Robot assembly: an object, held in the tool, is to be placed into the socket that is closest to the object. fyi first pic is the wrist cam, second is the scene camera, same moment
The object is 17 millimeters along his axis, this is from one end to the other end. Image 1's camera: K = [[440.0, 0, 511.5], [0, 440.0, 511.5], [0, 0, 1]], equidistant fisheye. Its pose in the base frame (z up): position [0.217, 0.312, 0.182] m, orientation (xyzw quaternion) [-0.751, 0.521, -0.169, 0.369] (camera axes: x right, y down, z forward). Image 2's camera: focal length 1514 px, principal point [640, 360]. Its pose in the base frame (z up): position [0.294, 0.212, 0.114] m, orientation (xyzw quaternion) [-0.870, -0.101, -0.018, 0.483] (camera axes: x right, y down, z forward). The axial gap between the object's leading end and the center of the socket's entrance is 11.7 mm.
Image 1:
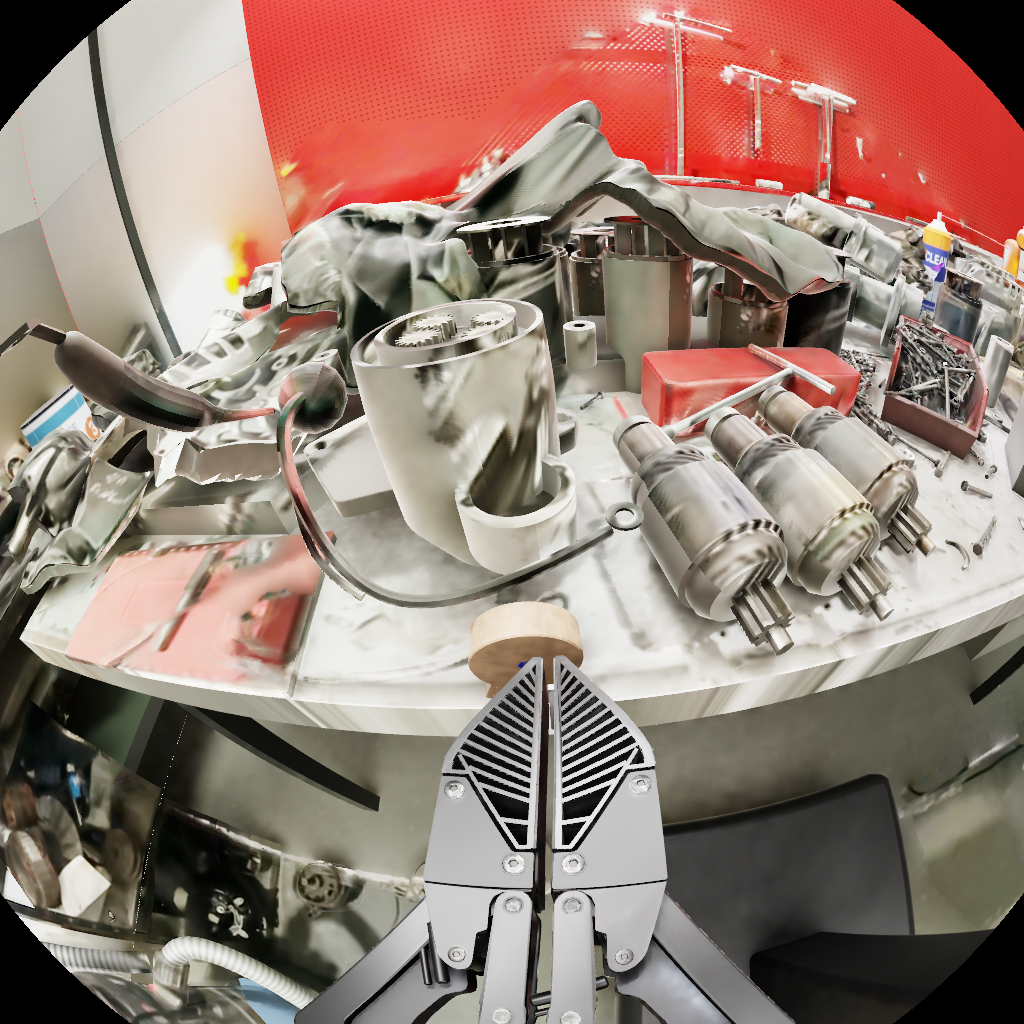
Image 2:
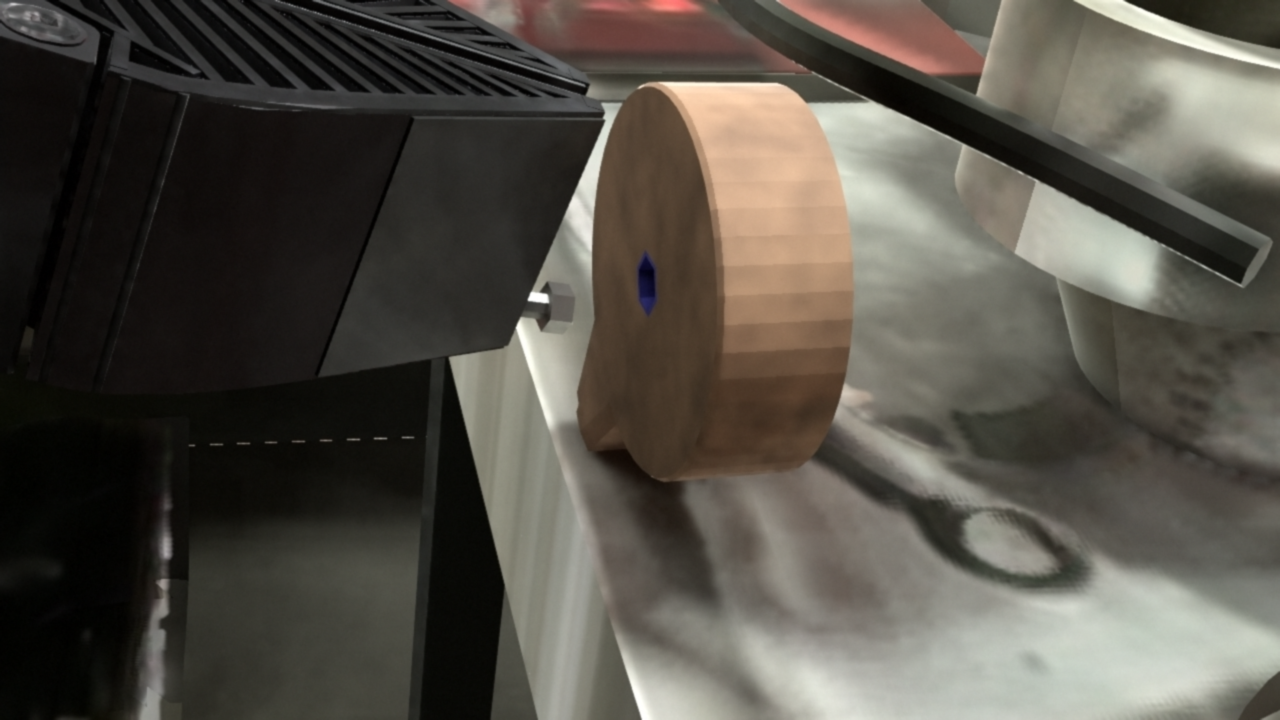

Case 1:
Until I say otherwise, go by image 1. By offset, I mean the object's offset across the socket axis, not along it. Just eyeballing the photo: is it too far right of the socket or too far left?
It's too far right.

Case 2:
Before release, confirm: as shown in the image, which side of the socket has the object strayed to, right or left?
Right

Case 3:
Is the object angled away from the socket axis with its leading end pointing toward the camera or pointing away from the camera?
Away

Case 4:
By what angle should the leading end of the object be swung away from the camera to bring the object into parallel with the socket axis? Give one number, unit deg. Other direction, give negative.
-11

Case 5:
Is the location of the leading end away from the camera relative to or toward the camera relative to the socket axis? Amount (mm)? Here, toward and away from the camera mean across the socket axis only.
3.1 mm toward

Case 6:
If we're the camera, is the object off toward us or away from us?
toward us

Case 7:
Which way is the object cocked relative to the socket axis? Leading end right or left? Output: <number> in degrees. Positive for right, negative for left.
+1
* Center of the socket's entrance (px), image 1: [526, 665]
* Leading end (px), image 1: [551, 687]
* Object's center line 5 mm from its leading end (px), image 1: [552, 699]
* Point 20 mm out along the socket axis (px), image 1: [529, 713]
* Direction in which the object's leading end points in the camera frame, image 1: [-0.01, -0.52, 0.85]
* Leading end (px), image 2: [566, 309]
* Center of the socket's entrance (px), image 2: [646, 283]
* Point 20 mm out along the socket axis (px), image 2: [467, 290]
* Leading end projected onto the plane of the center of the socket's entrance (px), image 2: [674, 304]
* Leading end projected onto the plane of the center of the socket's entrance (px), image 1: [549, 659]
